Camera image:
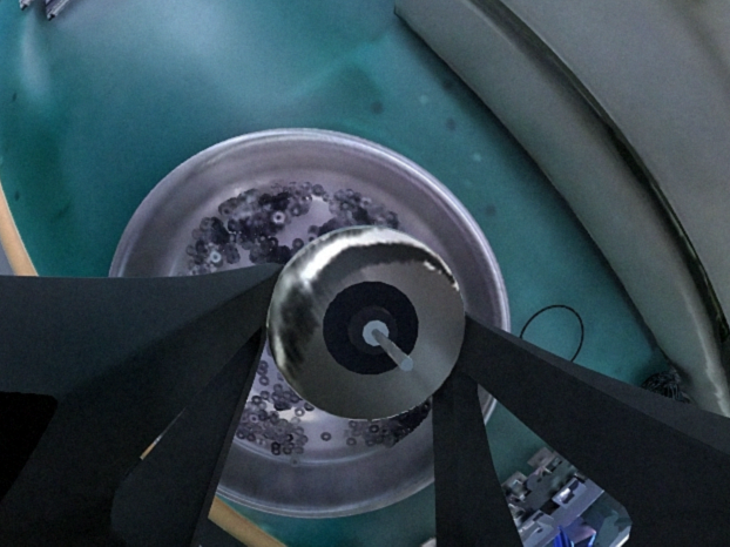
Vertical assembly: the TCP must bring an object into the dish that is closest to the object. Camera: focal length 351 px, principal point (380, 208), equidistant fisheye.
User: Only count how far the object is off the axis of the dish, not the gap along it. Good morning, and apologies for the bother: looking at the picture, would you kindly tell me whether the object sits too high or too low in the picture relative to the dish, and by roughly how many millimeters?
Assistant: Too high, by 17.2 mm

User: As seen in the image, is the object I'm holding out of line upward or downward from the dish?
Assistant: upward

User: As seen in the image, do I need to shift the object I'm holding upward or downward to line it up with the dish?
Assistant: downward

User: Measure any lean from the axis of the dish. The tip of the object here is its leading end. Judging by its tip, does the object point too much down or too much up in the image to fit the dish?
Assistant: down

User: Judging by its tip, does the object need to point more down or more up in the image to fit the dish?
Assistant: up

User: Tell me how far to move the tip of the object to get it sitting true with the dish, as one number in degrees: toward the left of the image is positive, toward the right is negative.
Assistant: -4°

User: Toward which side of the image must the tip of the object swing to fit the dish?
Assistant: Right

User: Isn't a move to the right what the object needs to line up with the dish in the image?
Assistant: No

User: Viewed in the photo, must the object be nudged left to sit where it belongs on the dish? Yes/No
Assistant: Yes
